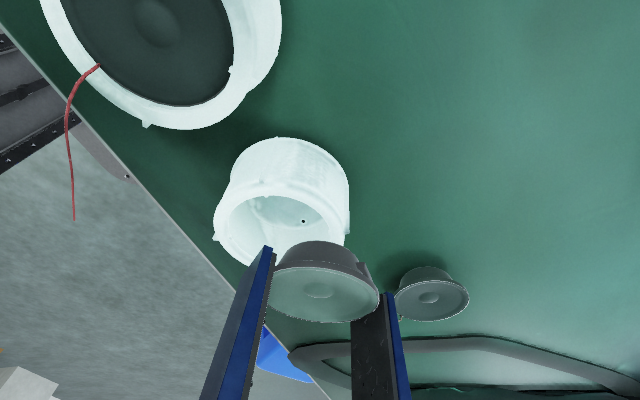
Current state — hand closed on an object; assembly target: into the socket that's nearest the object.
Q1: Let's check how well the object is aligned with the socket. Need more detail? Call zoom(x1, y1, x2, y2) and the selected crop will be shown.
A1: zoom(150, 50, 500, 400)
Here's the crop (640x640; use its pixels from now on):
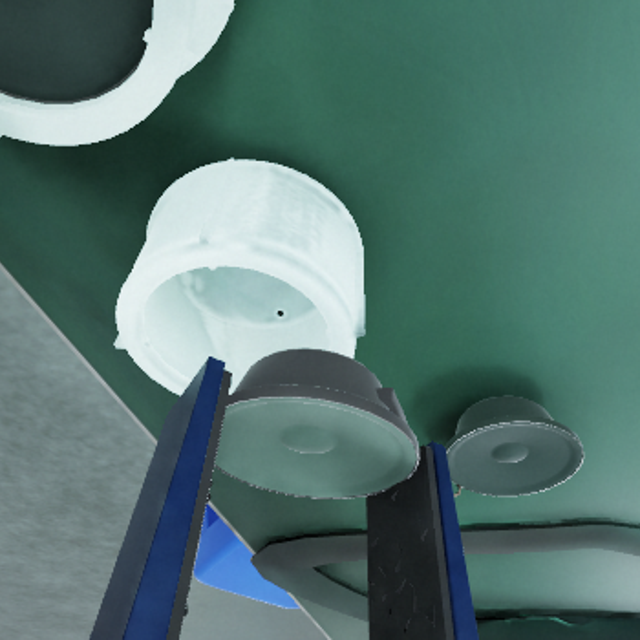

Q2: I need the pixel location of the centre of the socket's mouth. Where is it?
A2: x=235, y=341

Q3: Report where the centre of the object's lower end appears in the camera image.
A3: x=313, y=382

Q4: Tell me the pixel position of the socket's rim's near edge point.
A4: x=241, y=268

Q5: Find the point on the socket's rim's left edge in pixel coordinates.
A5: x=139, y=327

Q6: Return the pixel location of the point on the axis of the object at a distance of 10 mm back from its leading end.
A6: x=310, y=417

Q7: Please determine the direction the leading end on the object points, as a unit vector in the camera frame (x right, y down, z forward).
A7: [0.10, -0.72, 0.68]

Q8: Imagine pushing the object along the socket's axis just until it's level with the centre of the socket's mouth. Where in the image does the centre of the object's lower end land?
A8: x=315, y=359

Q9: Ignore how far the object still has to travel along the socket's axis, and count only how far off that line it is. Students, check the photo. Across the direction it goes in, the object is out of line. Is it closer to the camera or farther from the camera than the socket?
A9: Farther

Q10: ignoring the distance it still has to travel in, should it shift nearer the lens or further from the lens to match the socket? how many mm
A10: nearer the lens, 2.2 mm

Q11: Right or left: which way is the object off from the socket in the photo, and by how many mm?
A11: Right, 21.7 mm

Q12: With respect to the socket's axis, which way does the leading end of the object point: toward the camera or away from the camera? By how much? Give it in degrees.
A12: Toward, 7°

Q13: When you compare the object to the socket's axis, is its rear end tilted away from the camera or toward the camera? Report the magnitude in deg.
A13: Away, 7°

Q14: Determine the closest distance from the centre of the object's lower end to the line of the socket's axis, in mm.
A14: 21.8 mm
